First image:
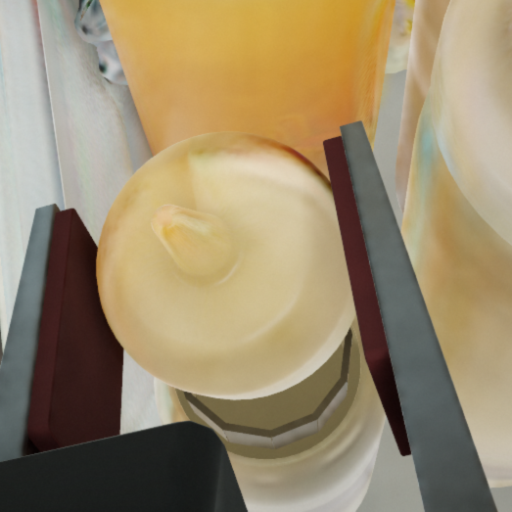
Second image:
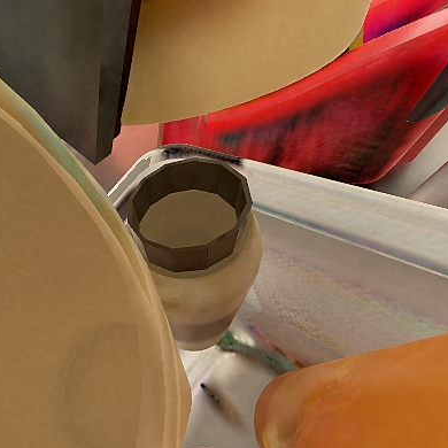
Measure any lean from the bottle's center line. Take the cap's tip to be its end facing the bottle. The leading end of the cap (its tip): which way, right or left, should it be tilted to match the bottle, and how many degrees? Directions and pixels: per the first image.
Left, 10.7°
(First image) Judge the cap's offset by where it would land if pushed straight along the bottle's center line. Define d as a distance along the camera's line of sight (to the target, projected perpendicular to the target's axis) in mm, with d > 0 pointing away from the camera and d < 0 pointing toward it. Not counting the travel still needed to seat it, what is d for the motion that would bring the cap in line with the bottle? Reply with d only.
-3.1
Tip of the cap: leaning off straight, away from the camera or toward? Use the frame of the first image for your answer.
Away
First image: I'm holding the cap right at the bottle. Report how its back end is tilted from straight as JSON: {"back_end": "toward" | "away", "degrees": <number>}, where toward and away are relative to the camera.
{"back_end": "toward", "degrees": 7.3}
